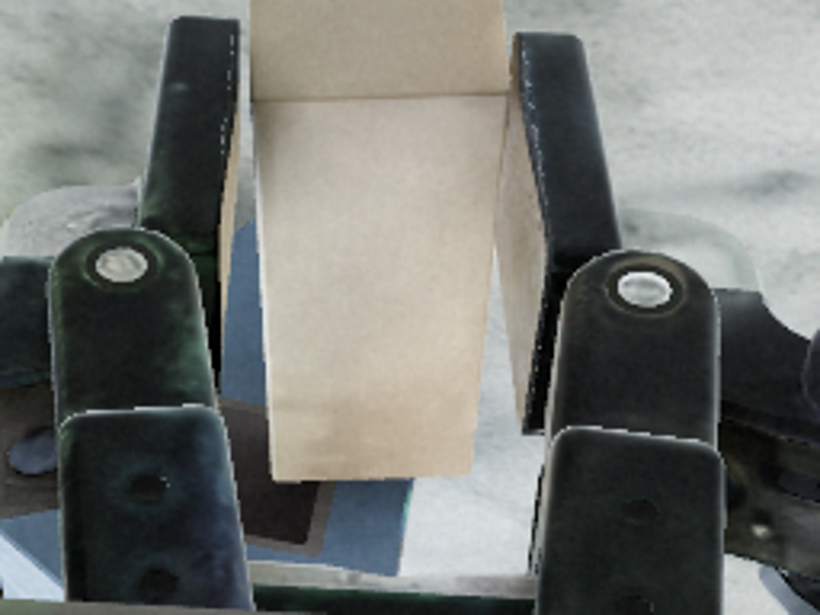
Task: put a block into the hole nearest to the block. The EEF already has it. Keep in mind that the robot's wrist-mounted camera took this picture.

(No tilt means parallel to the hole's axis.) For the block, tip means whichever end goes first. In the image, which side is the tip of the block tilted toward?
Right
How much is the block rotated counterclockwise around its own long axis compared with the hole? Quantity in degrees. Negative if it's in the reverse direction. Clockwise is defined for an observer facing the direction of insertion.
+13
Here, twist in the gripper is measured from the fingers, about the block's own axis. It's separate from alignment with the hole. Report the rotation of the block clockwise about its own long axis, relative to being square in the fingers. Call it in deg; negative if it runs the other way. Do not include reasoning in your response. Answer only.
-3
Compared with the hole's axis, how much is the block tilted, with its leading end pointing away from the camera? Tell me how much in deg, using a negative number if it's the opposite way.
+1
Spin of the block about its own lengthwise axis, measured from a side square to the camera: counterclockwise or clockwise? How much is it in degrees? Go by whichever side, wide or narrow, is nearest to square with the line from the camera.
Counterclockwise, 4°
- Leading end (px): (368, 429)
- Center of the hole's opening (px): (213, 465)
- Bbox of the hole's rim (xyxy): [92, 387, 331, 546]
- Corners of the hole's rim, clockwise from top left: (126, 387), (331, 427), (305, 546), (92, 504)
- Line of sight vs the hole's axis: 29°
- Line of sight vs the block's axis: 30°
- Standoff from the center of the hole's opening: 11 mm
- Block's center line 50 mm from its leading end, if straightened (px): (399, 188)
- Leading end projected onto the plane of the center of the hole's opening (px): (363, 470)
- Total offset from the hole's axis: 19 mm
